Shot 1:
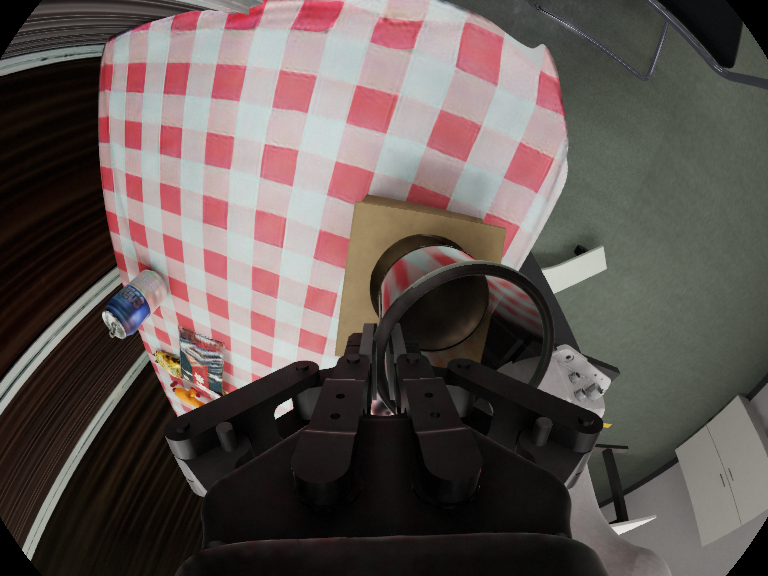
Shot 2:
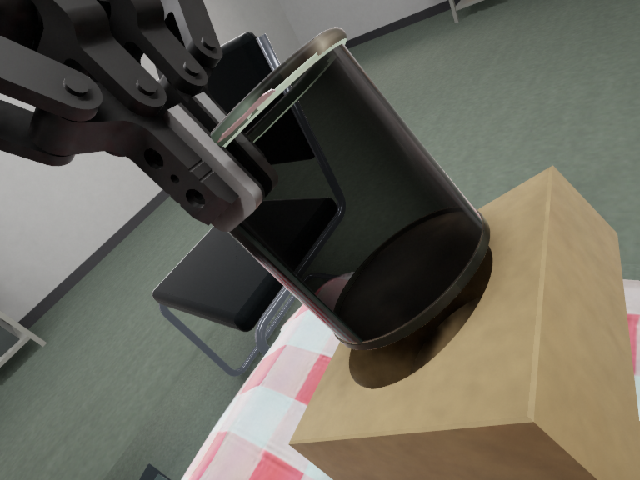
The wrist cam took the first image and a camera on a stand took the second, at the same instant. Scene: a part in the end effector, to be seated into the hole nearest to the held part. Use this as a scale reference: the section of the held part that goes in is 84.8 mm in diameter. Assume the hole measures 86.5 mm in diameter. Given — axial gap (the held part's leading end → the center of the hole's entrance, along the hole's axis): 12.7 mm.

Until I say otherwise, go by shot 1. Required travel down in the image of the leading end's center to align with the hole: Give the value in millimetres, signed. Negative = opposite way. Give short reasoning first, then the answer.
Leading end at (434,299), hole at (425,288)
Gap along the axis ≈ 12.7 mm
Pushed straight in, it lands at (431,296)
Its miss has a component of 8.1 px down in the image
Scale that way ≈ 1.26 px/mm
Offset = 8.1 / 1.26 = 6.4 mm
=> -6.4
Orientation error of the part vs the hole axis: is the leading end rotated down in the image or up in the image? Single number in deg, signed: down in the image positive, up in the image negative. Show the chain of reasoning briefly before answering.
Leading end at (434,299)
50 mm back along its center line: (449,324)
If it were straight, that would be at (451,315)
The difference has a component of 9.3 px down in the image
At about 1.64 px/mm, that's 9.3 / 1.64 = 5.7 mm
Its back end leans asin(5.7 / 50) = 7° that way, so its leading end points up in the image
=> -7
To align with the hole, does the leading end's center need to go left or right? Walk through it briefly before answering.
Leading end at (434,299), hole at (425,288)
Gap along the axis ≈ 12.7 mm
Pushed straight in, it lands at (431,296)
Its miss has a component of 6.4 px right
Scale that way ≈ 1.26 px/mm
Offset = 6.4 / 1.26 = 5.1 mm
=> Left
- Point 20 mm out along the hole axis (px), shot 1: (430,293)
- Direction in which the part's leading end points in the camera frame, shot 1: [-0.02, -0.26, 0.97]
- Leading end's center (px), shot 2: (405,275)
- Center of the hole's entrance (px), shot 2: (412,306)
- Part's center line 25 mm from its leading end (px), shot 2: (370,237)
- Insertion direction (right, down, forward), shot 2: [0.74, 0.66, 0.14]
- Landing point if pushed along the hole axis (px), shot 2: (424,293)
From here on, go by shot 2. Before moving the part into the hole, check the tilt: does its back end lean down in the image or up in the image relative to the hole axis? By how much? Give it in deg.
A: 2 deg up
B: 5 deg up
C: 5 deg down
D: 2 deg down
B
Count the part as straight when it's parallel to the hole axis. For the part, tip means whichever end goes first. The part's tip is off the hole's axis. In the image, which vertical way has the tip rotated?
Down
